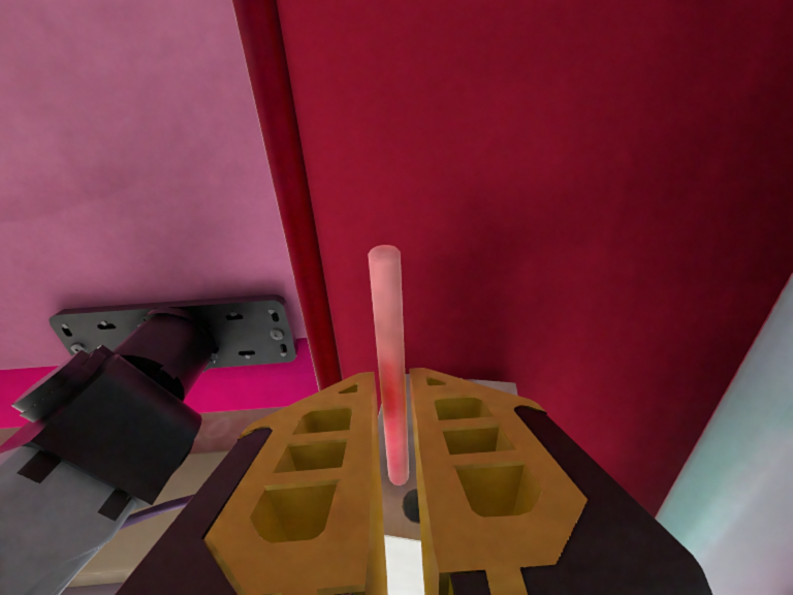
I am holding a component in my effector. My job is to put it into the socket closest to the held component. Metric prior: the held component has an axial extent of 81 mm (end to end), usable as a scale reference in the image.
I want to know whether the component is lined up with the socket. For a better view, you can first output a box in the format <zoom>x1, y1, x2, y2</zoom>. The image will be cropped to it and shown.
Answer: <zoom>330, 370, 490, 530</zoom>
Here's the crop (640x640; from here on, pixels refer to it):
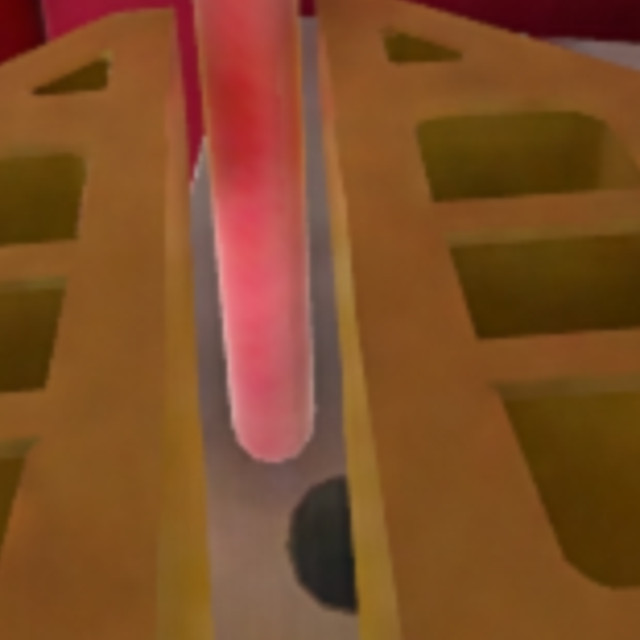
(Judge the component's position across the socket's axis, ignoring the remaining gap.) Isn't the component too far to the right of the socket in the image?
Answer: No
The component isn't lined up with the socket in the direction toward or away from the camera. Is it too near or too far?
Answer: Too far
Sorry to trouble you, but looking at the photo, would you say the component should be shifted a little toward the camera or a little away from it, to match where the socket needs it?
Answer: toward
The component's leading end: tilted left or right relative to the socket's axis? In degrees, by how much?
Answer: 0°
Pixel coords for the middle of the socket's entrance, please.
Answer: [346, 542]
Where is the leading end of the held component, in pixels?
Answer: [273, 421]
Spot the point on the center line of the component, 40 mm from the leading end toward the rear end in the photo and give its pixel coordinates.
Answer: [250, 77]
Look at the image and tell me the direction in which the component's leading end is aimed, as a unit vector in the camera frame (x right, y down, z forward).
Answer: [0.04, 0.86, 0.50]
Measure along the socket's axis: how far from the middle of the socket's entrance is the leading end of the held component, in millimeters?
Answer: 4.1 mm
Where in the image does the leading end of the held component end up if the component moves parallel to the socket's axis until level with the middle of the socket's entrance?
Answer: [275, 449]
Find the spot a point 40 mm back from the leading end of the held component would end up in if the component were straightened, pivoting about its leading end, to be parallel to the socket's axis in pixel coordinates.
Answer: [246, 77]
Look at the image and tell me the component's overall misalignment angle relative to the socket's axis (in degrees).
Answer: 0°
